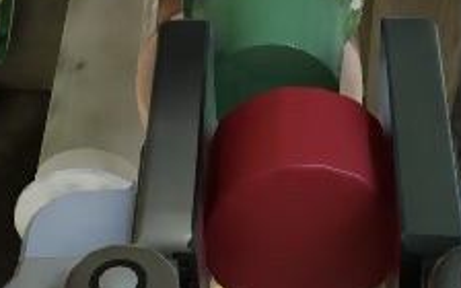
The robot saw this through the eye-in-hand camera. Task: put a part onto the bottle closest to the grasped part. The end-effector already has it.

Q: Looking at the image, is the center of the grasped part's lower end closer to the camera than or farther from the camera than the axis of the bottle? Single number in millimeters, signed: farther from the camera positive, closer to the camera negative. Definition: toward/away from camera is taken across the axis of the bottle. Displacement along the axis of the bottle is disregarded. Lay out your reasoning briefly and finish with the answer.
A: Leading end at (298, 160), bottle at (271, 94)
Gap along the axis ≈ 12.4 mm
Pushed straight on, it lands at (296, 91)
Its miss has a component of 2.9 px closer to the camera
Scale that way ≈ 5.62 px/mm
Offset = 2.9 / 5.62 = 0.5 mm
Final answer: -0.5
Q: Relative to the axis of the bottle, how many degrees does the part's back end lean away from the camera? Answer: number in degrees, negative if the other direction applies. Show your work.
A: If it were straight, the part would be seen about 46° from end-on
It's seen about 41° from end-on
Its back end leans 46 - 41 = 5° closer to the camera, so its leading end points farther from the camera
Final answer: -5
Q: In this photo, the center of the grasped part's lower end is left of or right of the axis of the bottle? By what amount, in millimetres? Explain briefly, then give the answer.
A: Leading end at (298, 160), bottle at (271, 94)
Gap along the axis ≈ 12.4 mm
Pushed straight on, it lands at (296, 91)
Its miss has a component of 25.4 px right
Scale that way ≈ 7.69 px/mm
Offset = 25.4 / 7.69 = 3.3 mm
Final answer: Right, 3.3 mm
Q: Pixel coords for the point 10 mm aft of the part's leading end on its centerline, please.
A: (300, 216)
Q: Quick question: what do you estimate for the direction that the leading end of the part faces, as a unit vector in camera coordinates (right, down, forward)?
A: [0.04, -0.55, 0.84]
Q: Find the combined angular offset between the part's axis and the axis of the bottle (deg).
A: 5 degrees
